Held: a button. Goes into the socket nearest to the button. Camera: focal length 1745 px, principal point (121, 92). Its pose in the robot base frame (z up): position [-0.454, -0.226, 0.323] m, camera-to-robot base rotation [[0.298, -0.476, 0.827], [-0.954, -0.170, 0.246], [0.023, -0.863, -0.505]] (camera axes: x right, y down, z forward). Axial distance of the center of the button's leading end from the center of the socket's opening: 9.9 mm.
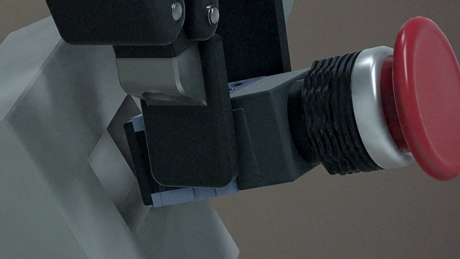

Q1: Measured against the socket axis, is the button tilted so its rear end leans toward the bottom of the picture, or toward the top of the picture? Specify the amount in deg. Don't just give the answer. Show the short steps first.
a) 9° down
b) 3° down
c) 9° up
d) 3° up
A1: Leading end at (162, 149)
50 mm back along its center line: (339, 116)
If it were straight, that would be at (332, 87)
The difference has a component of 30.2 px toward the bottom of the picture
At about 4.09 px/mm, that's 30.2 / 4.09 = 7.4 mm
Its rear end leans asin(7.4 / 50) = 9° that way, so its leading end points toward the top of the picture
=> a

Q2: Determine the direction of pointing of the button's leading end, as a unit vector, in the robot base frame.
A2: [0.07, 0.90, -0.42]

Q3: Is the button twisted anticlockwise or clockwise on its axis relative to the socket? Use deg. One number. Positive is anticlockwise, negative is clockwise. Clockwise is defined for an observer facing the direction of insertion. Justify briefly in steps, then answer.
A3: Across its leading end, its midline runs from (152, 109) to (173, 189)
Matched to the socket, that would run from (147, 114) to (178, 184)
So it's rolled about 18° clockwise
=> -18

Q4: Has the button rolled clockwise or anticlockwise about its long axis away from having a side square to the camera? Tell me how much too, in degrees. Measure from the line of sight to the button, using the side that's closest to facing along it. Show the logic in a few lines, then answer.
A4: Across its leading end, its midline runs from (152, 109) to (173, 189)
Square to the camera, that would run from (155, 108) to (170, 190)
So it's rolled about 8° anticlockwise
=> Anticlockwise, 8°

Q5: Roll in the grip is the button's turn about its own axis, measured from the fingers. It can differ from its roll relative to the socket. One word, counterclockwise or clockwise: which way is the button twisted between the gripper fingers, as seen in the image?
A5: clockwise

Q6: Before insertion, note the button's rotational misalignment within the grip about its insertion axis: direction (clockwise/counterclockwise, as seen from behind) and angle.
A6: Clockwise, 7°

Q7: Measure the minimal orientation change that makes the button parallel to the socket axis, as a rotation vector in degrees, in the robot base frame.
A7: [-7, 2, 4]

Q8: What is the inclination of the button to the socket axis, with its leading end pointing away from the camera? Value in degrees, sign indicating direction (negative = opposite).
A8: 1

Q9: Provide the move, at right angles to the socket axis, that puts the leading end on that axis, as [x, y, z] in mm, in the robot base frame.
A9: [-0.2, -0.2, -0.3]
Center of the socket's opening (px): (131, 162)
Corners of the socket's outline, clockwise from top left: (128, 91), (172, 165), (134, 237), (87, 160)
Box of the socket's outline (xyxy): [87, 91, 172, 237]
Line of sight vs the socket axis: 61°
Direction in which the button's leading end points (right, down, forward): [-0.85, 0.18, 0.49]
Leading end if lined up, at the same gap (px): (163, 151)
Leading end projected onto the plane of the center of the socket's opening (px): (131, 161)
